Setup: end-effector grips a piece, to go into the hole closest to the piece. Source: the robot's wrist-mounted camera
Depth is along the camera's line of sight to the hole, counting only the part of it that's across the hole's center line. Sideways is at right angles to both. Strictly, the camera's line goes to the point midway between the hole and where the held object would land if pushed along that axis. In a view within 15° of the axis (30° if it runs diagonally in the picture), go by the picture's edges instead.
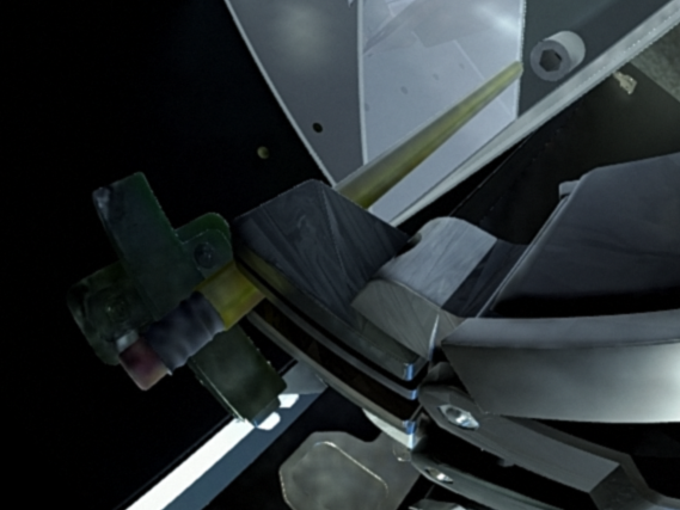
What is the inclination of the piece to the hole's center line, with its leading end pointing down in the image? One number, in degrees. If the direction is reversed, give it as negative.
-3

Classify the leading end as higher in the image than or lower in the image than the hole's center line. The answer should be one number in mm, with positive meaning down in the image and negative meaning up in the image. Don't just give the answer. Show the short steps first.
Leading end at [522, 63], hole at [549, 60]
Gap along the axis ≈ 33.0 mm
Pushed straight in, it lands at [544, 51]
Its miss has a component of 10.9 px up in the image
Scale that way ≈ 1.85 px/mm
Offset = 10.9 / 1.85 = 5.9 mm
=> -5.9

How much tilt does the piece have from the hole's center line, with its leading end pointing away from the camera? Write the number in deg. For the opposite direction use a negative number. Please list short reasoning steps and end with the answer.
If it were straight, the piece would be seen about 24° from end-on
It's seen about 21° from end-on
Its back end leans 24 - 21 = 3° closer to the camera, so its leading end points farther from the camera
=> 3

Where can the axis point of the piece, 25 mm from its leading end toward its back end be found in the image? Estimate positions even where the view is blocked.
[505, 76]

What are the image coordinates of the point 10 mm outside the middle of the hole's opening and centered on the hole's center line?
[544, 64]
